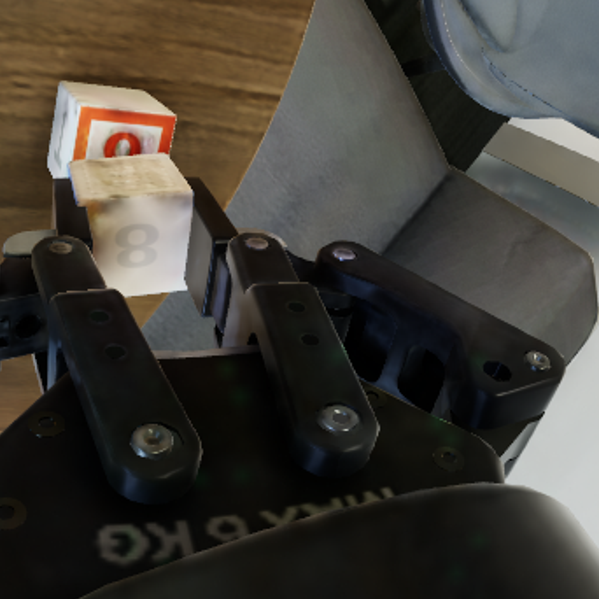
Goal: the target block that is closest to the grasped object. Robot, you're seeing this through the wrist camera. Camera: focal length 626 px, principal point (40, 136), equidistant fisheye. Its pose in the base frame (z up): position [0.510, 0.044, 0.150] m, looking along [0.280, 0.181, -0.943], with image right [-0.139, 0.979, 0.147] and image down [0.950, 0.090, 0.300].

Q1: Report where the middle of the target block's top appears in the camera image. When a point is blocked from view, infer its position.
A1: (121, 159)

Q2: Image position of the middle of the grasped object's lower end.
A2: (118, 202)

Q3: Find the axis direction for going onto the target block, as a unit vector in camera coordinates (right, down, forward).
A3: [-0.15, -0.30, 0.94]

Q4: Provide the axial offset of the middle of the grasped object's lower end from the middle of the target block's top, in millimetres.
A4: 3.3 mm

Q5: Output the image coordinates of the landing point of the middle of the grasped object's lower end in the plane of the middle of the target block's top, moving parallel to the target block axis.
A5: (115, 197)

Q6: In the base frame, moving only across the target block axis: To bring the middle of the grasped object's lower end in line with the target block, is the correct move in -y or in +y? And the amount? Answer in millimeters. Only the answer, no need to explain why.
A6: -y, 0.5 mm

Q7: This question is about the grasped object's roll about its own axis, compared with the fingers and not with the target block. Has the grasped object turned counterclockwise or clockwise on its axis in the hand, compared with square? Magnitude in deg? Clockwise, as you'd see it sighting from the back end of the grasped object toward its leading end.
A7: Counterclockwise, 5°

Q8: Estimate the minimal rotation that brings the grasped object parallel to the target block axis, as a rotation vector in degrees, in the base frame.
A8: [-6, -2, 0]

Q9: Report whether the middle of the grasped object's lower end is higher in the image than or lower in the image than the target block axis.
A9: Lower

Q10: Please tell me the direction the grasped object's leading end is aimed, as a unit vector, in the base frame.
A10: [-0.03, 0.10, -0.99]

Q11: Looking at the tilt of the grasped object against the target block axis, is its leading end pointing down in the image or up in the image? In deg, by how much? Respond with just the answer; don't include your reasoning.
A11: Up, 1°

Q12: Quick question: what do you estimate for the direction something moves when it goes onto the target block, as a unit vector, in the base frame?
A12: [0.00, 0.00, -1.00]

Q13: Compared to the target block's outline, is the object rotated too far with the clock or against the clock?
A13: against

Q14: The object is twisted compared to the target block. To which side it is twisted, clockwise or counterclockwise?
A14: Counterclockwise
